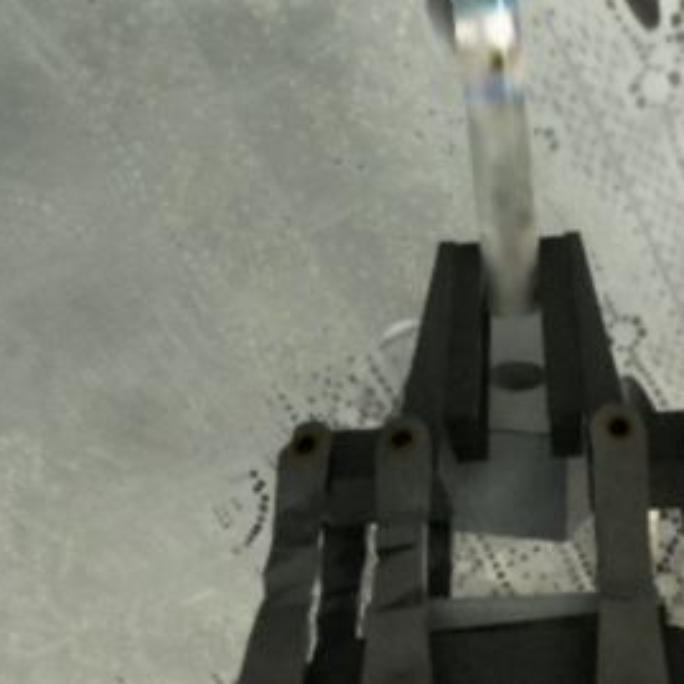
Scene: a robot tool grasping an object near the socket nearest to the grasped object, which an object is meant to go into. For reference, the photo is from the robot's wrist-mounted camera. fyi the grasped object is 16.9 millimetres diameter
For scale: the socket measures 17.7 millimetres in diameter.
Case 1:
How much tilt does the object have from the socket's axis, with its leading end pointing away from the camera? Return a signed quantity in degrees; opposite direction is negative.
4

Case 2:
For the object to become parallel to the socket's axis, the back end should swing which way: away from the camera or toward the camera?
Away

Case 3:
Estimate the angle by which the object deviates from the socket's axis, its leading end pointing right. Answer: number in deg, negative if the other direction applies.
4

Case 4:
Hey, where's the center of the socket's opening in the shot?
(517, 375)

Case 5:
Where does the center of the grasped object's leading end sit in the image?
(515, 305)

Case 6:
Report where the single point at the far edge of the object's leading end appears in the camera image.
(515, 292)

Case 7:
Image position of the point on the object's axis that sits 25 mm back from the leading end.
(507, 224)

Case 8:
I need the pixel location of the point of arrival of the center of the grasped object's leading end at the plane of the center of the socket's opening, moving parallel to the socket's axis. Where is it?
(516, 373)

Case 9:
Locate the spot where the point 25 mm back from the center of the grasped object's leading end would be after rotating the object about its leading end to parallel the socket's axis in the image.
(514, 222)

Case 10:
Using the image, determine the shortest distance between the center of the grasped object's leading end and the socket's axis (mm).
1.0
